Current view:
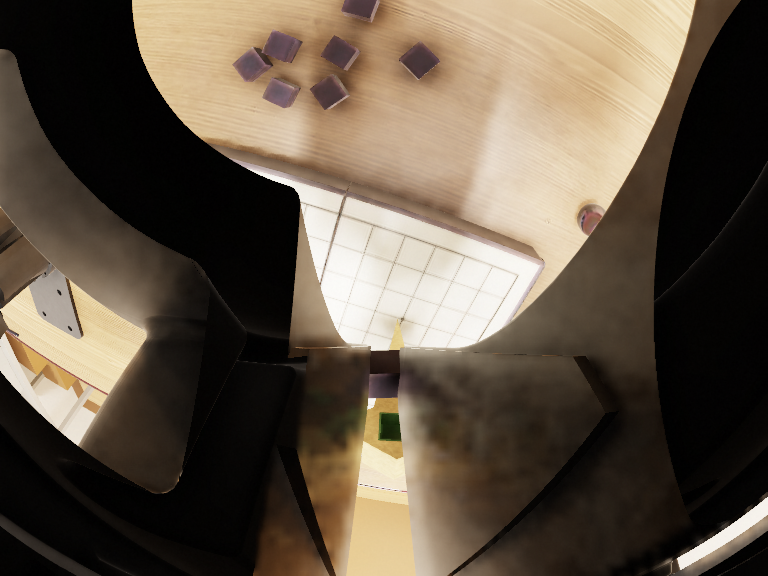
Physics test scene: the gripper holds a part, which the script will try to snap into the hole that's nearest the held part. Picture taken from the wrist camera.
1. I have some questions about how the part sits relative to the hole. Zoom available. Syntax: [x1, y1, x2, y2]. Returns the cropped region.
[310, 310, 450, 450]
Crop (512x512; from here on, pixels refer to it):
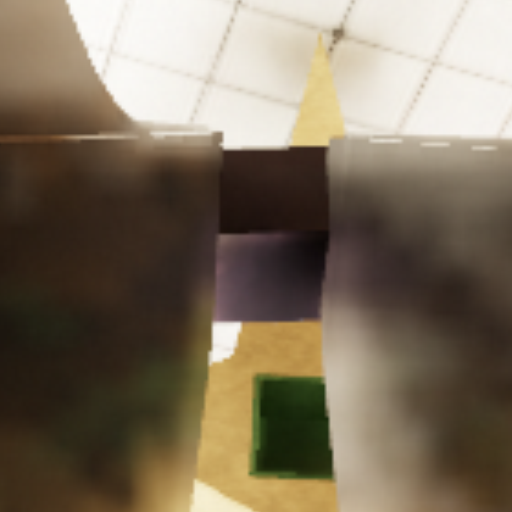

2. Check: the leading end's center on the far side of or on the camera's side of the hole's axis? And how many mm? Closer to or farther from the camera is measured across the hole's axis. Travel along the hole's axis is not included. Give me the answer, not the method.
far side, 3.5 mm

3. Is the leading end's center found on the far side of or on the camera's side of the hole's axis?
far side

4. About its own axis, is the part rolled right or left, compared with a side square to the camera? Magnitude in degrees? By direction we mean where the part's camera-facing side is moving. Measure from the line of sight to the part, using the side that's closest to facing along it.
right, 9 degrees

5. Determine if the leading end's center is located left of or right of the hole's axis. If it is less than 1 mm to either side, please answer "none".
left

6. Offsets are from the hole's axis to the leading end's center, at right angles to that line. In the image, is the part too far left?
Yes

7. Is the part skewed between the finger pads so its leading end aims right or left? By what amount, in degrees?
0 degrees

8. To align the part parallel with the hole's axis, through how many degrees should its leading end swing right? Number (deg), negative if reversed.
0

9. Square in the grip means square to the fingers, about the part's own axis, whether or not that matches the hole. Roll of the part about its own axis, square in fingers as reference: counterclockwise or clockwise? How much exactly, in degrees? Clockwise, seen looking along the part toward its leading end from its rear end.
counterclockwise, 6 degrees

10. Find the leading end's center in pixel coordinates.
(264, 279)

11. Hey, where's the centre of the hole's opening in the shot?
(319, 427)

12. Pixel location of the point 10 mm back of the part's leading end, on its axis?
(271, 198)

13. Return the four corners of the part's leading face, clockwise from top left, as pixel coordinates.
(199, 239), (318, 236), (333, 320), (206, 325)

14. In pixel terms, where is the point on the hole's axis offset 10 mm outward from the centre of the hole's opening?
(328, 365)

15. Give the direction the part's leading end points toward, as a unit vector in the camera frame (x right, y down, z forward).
[-0.06, 0.85, 0.52]

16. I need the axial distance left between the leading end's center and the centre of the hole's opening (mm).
17.0 mm

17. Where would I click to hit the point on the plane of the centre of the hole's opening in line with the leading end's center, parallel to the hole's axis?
(256, 391)
